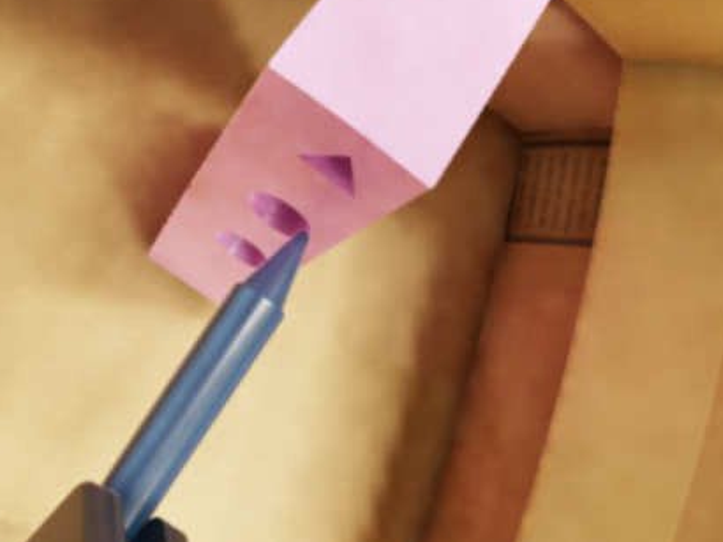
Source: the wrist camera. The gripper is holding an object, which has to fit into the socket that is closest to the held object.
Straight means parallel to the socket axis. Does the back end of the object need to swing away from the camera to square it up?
No
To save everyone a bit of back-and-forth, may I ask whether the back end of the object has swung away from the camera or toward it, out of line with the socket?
Away
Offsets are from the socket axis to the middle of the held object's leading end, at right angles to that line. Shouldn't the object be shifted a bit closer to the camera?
No
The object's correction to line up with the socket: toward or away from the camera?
Away
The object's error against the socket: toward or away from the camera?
Toward
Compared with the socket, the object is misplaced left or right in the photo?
Right
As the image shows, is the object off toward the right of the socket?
Yes
